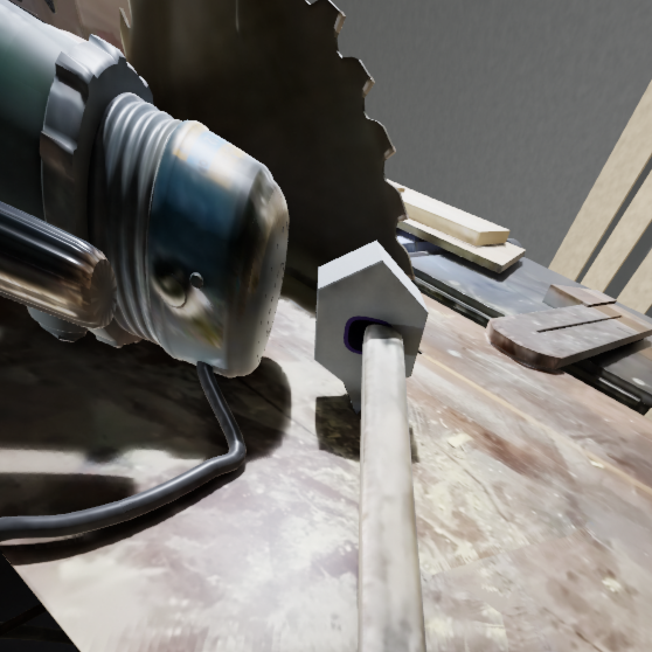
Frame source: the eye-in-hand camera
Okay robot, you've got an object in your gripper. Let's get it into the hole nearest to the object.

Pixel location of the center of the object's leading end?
[382, 338]
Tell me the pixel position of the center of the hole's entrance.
[369, 337]
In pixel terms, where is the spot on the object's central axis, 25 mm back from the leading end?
[383, 361]
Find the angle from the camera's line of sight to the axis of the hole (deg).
22°
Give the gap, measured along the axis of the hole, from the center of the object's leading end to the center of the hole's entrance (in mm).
2.3 mm
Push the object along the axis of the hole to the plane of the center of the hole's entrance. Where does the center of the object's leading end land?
[382, 336]
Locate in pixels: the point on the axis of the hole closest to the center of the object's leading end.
[369, 339]
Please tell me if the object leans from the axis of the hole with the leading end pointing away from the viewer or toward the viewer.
toward
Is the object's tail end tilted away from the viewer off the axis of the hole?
yes
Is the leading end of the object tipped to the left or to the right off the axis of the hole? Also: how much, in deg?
right, 5°
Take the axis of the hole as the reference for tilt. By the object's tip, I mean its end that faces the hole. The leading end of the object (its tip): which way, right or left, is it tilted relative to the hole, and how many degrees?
Right, 5°
